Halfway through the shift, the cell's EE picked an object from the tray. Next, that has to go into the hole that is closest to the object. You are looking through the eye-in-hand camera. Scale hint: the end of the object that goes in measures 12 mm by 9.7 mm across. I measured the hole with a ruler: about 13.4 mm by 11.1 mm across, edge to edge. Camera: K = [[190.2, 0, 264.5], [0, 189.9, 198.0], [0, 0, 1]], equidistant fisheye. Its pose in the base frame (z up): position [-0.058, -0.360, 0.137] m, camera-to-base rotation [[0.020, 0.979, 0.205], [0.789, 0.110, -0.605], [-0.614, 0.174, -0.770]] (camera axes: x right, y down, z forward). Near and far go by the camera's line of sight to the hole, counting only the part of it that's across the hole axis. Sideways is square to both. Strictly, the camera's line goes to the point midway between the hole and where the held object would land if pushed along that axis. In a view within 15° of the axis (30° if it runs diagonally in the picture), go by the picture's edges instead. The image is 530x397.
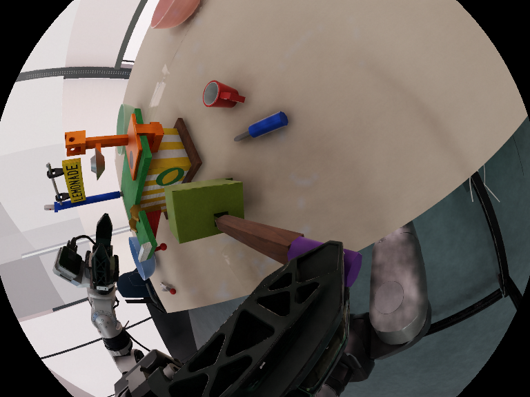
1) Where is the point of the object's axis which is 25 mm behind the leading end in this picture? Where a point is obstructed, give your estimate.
[239, 228]
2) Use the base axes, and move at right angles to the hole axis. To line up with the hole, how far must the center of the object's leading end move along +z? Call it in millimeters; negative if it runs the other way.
-5.3
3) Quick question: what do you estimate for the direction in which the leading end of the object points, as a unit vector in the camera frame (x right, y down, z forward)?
[-0.66, -0.11, 0.74]
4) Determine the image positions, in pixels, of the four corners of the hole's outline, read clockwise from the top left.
[213, 213], [228, 210], [229, 223], [214, 227]
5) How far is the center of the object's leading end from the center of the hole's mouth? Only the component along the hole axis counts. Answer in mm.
10.1 mm
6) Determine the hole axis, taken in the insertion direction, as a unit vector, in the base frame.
[0.00, -0.97, -0.23]
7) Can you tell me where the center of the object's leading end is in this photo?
[220, 220]
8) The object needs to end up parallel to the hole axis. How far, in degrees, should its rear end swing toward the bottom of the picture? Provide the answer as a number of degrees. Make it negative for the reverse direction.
+3
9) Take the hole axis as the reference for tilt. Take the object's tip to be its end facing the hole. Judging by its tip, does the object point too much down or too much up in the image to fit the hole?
down
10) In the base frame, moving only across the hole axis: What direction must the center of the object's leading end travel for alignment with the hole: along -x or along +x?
+x
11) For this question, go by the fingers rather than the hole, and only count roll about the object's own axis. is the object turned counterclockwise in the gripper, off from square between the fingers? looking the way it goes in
no
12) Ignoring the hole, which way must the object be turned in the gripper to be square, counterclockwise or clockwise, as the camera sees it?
It must be turned counterclockwise in the gripper.
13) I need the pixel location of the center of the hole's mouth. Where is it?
[221, 218]
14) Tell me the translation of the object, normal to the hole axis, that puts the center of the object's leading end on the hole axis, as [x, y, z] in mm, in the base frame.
[2.0, 1.2, -5.3]
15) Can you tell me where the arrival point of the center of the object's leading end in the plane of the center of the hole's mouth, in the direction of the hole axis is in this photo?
[215, 217]
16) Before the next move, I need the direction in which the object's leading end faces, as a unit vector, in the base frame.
[0.03, -0.98, -0.18]
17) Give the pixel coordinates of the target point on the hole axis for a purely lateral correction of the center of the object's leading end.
[227, 221]
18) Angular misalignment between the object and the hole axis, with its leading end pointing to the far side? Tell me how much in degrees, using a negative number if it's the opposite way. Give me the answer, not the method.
-1
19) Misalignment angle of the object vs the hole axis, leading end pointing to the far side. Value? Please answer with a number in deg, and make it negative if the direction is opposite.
-1
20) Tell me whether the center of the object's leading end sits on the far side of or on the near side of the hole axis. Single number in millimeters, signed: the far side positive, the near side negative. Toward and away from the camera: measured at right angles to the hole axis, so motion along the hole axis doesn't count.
-5.5
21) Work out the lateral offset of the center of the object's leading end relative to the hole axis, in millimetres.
5.8
